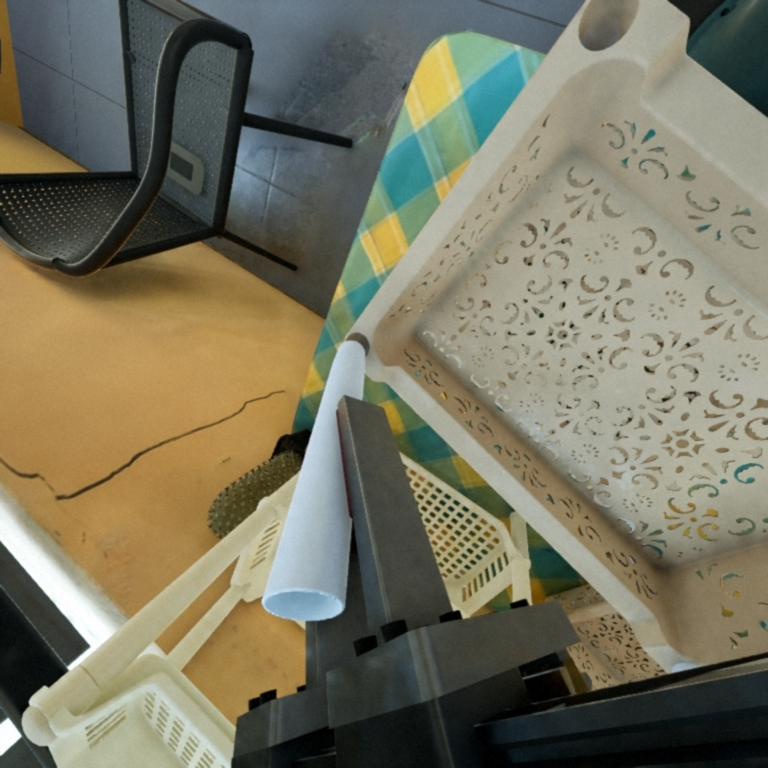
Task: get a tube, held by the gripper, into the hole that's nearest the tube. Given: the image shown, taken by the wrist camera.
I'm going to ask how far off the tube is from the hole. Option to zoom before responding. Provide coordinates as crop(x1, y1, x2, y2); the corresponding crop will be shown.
crop(280, 320, 400, 440)
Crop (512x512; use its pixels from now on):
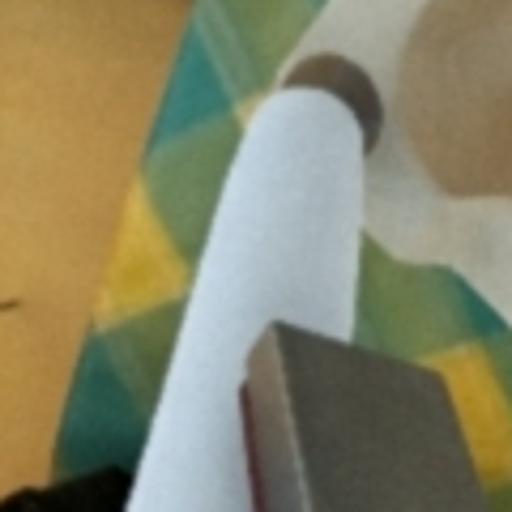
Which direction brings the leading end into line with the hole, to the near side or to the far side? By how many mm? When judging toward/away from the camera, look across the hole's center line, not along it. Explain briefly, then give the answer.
Leading end at (305, 138), hole at (331, 111)
Gap along the axis ≈ 7.7 mm
Pushed straight in, it lands at (332, 127)
Its miss has a component of 4.6 px to the far side
Scale that way ≈ 6.16 px/mm
Offset = 4.6 / 6.16 = 0.7 mm
Answer: Near side, 0.7 mm
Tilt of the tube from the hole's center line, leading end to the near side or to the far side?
Far side
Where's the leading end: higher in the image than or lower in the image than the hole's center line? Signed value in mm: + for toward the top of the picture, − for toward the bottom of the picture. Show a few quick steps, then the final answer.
Leading end at (305, 138), hole at (331, 111)
Gap along the axis ≈ 7.7 mm
Pushed straight in, it lands at (332, 127)
Its miss has a component of 15.4 px toward the bottom of the picture
Scale that way ≈ 7.2 px/mm
Offset = 15.4 / 7.2 = 2.1 mm
Answer: -2.1
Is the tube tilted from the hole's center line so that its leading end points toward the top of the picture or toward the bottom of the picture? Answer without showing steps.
Up
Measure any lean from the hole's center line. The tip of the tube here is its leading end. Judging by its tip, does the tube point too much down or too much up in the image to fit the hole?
up
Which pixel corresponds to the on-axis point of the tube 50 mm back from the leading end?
(261, 370)
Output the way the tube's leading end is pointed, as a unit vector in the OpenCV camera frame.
[-0.01, -0.56, 0.83]
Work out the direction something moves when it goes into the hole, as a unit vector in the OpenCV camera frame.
[0.39, -0.29, 0.87]
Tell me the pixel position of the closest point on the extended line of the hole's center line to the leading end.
(304, 121)
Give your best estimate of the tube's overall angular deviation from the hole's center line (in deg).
28°
